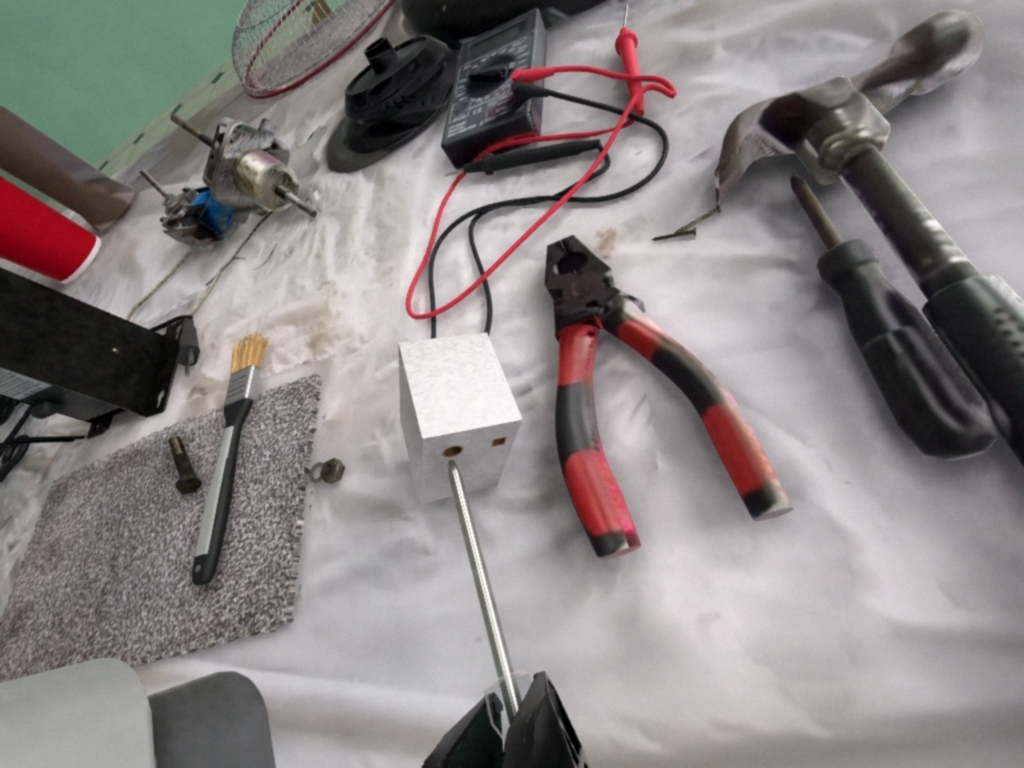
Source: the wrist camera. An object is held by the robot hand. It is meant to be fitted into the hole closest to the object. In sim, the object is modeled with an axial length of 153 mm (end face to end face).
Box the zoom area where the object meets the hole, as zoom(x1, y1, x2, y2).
zoom(390, 440, 490, 540)
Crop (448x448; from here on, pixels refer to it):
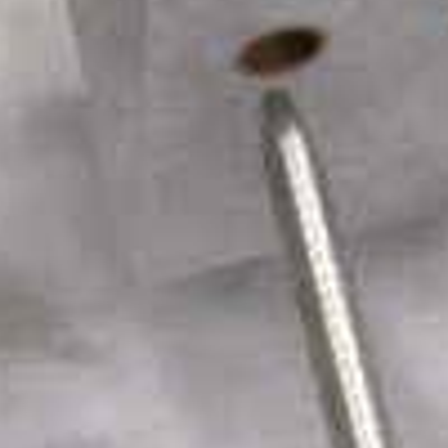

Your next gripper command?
Swing the object's back end 4.6° further from the camera, pivoting on its leading end. Move the object 1.7 mm to the right and 2.5 mm nearer to the camera. Then push it straight in.

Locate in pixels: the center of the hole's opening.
[281, 51]

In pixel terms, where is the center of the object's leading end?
[274, 95]

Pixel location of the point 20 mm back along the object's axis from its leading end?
[326, 298]

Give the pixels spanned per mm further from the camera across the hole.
5.1

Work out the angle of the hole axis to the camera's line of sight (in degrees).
63.0

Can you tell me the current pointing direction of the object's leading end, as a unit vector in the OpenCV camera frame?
[-0.30, -0.73, 0.61]

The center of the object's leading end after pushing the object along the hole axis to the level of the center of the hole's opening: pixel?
[266, 69]

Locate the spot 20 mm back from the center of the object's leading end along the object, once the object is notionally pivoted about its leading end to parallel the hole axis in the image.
[333, 303]
